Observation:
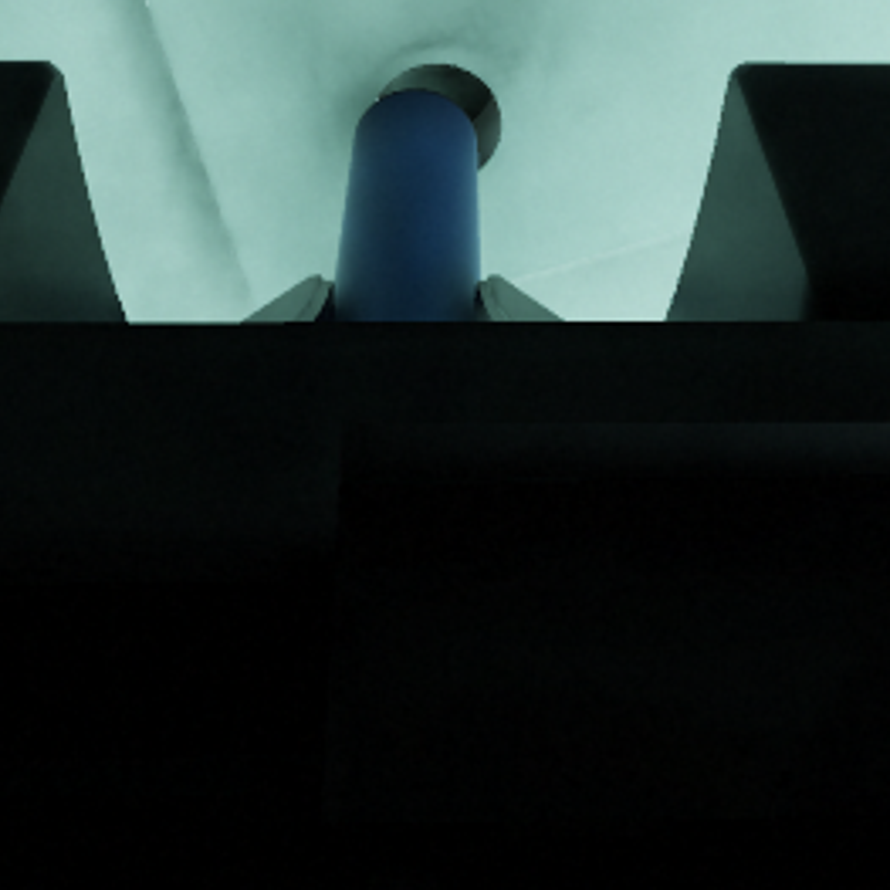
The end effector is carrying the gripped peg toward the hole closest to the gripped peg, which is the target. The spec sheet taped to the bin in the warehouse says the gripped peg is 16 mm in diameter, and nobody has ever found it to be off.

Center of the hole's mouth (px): [436, 125]
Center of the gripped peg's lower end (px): [415, 145]
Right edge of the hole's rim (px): [501, 124]
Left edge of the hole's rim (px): [370, 127]
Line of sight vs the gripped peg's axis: 28°
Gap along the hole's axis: 1.5 mm
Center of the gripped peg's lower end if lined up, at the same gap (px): [436, 131]
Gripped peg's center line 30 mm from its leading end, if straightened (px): [414, 285]
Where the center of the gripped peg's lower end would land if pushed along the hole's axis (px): [415, 139]
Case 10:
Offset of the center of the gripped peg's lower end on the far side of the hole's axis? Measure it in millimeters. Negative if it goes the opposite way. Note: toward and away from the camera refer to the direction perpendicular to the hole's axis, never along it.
1.8
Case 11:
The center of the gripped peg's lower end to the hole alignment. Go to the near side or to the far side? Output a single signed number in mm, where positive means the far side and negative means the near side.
-1.8
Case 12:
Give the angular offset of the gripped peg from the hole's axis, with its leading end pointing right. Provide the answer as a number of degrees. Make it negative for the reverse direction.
1
